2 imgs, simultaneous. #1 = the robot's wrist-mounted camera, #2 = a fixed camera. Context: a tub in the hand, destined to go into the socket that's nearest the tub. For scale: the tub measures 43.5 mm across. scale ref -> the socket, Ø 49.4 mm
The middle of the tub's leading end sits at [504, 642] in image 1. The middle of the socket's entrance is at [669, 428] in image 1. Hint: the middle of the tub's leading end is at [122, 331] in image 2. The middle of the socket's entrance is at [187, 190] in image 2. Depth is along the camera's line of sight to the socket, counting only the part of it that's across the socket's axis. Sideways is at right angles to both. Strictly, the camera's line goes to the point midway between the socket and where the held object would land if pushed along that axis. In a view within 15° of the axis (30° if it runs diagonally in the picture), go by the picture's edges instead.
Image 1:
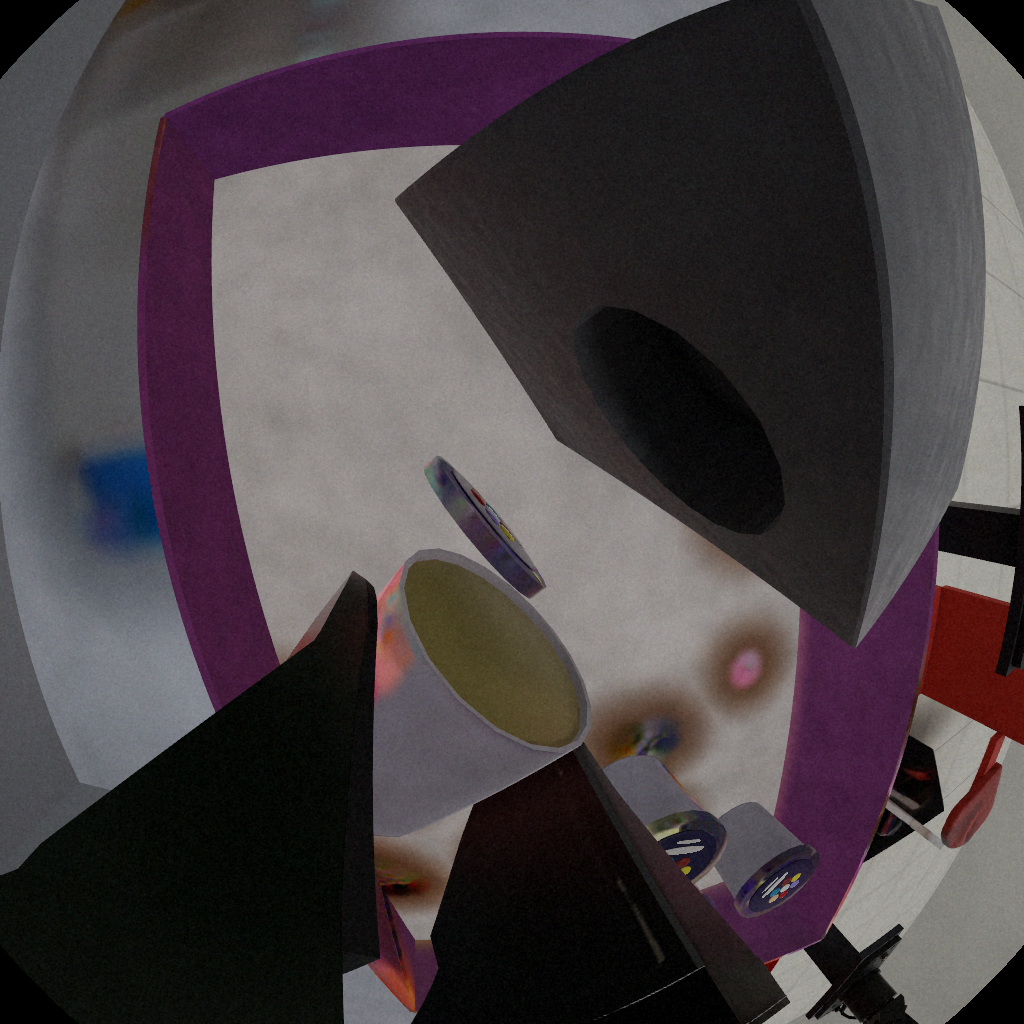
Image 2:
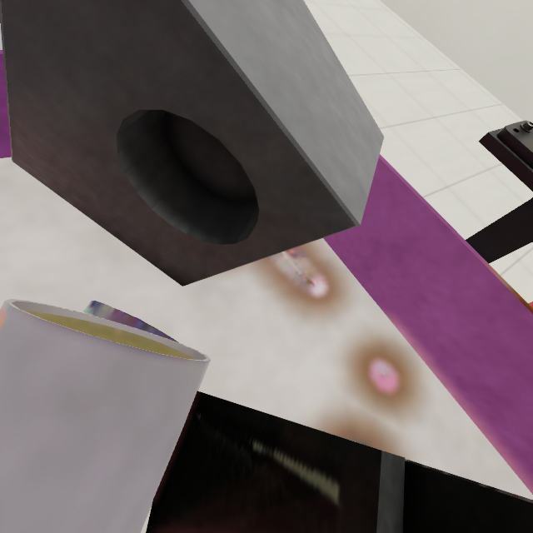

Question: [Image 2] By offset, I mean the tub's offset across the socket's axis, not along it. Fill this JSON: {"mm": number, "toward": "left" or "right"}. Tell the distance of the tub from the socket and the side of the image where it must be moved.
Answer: {"mm": 9.2, "toward": "left"}
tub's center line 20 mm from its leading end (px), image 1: [435, 701]
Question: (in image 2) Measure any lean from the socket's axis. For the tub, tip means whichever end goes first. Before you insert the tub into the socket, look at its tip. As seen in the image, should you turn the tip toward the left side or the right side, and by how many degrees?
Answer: The right side, 13 degrees
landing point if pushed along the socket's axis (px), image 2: [213, 206]
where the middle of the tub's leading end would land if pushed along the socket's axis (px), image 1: [696, 470]
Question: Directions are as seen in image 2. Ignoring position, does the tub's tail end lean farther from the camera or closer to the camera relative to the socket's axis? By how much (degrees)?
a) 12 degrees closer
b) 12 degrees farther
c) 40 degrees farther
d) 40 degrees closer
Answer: b
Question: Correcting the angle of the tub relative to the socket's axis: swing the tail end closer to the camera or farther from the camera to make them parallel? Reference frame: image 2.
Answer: closer
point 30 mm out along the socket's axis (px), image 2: [128, 260]
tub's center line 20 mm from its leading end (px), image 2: [80, 421]
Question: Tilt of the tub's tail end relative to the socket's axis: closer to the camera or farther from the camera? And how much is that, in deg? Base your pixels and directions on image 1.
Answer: 17 degrees farther
